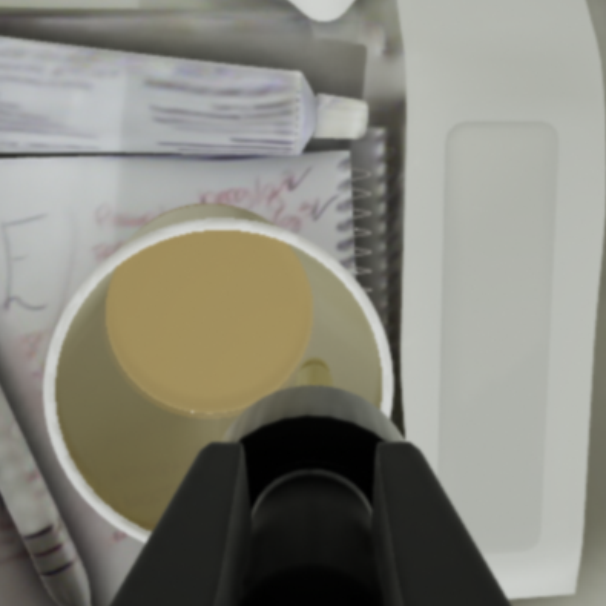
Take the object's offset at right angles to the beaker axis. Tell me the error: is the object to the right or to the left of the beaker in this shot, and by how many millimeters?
To the right, 18 millimeters

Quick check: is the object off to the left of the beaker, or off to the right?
It's off to the right.

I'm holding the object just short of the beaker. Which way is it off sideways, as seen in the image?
Right.

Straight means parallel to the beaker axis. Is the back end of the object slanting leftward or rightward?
It slants leftward.

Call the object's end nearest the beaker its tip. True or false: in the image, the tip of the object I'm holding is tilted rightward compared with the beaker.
True

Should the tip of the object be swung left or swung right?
It should be swung left.

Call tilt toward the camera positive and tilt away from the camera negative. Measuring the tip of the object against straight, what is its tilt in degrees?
-5°

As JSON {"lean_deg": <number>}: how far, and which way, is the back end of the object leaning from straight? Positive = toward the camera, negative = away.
{"lean_deg": 5}
